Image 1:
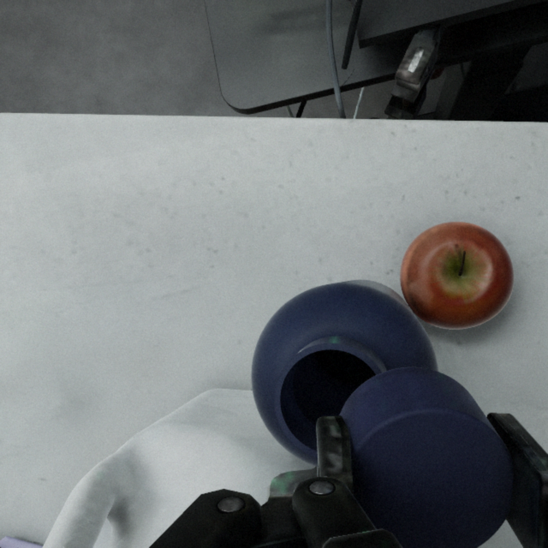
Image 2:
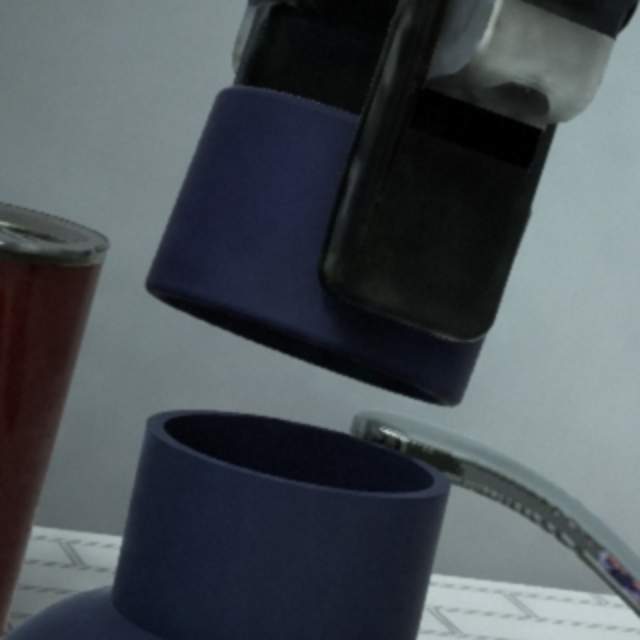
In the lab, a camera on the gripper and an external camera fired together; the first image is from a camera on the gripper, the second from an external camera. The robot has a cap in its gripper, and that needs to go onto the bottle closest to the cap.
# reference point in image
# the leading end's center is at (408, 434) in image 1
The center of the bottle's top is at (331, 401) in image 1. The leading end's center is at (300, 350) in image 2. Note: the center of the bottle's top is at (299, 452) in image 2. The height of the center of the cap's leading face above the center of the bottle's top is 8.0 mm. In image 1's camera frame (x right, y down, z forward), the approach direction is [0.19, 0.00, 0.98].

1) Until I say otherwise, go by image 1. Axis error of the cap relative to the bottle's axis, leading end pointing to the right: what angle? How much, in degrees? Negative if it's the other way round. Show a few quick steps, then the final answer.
Leading end at (408, 434)
20 mm back along its center line: (422, 472)
If it were straight, that would be at (411, 455)
The difference has a component of 11.6 px to the right
At about 4.02 px/mm, that's 11.6 / 4.02 = 2.9 mm
Its tail end leans asin(2.9 / 20) = 8° that way, so its leading end points to the left
Answer: -8

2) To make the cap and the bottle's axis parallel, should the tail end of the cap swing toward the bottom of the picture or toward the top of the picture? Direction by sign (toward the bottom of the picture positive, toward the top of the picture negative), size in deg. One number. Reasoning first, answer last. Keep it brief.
Leading end at (408, 434)
20 mm back along its center line: (422, 472)
If it were straight, that would be at (411, 455)
The difference has a component of 17.3 px toward the bottom of the picture
At about 3.91 px/mm, that's 17.3 / 3.91 = 4.4 mm
Its tail end leans asin(4.4 / 20) = 13° that way, so its leading end points toward the top of the picture
Answer: -13

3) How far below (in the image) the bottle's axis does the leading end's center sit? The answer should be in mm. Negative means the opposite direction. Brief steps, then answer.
Leading end at (408, 434), bottle at (331, 401)
Gap along the axis ≈ 8.0 mm
Pushed straight on, it lands at (407, 427)
Its miss has a component of 22.3 px toward the bottom of the picture
Scale that way ≈ 3.26 px/mm
Offset = 22.3 / 3.26 = 6.8 mm
Answer: 6.8

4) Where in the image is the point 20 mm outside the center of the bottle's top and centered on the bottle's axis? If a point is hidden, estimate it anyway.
(324, 417)

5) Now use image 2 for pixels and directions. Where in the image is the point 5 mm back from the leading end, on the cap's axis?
(314, 313)

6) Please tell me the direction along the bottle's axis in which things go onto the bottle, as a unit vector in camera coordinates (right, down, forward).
[-0.22, 0.96, 0.15]

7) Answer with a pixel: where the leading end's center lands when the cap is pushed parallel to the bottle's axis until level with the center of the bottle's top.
(287, 411)

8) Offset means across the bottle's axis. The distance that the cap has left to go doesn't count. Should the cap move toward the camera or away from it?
toward

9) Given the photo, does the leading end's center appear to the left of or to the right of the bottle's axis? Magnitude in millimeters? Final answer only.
left, 2.5 mm

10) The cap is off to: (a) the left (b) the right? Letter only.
a
